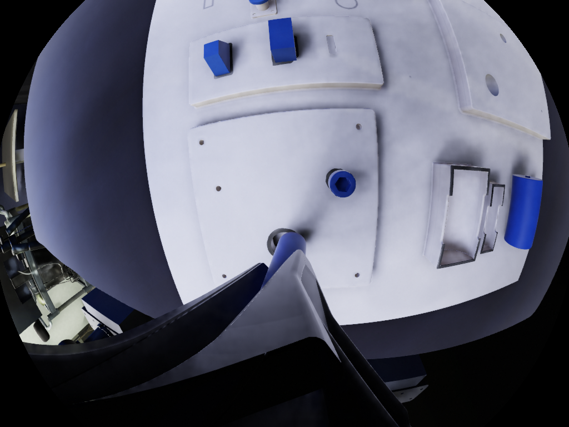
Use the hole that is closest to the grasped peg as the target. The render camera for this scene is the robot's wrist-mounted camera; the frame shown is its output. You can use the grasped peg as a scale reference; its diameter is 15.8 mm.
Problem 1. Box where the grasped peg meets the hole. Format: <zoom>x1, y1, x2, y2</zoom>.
<zoom>230, 190, 330, 290</zoom>
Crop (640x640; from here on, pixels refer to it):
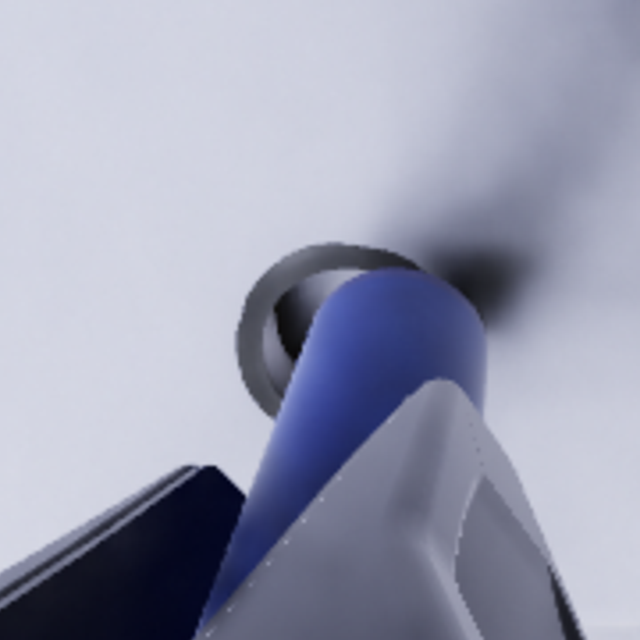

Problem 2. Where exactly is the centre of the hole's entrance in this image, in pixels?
(350, 353)

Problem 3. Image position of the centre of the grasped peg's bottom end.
(398, 349)

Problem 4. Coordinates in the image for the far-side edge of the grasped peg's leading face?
(380, 425)

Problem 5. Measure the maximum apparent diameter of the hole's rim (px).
182

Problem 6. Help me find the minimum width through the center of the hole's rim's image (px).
162

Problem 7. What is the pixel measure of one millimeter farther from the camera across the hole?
9.5

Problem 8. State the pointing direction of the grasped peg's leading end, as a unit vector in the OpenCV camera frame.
[0.13, -0.28, 0.95]

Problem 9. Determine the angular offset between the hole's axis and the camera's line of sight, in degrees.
26.1

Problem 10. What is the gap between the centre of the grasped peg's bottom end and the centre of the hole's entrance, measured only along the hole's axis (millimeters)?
7

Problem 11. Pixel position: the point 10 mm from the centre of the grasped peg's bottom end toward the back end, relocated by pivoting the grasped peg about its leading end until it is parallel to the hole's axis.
(388, 401)

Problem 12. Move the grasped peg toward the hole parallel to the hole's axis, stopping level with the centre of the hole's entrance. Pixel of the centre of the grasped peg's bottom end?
(404, 319)

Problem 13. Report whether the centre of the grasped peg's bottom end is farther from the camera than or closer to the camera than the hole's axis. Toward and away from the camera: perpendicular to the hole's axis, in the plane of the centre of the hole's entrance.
closer

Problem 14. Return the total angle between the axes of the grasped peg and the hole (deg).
0.6
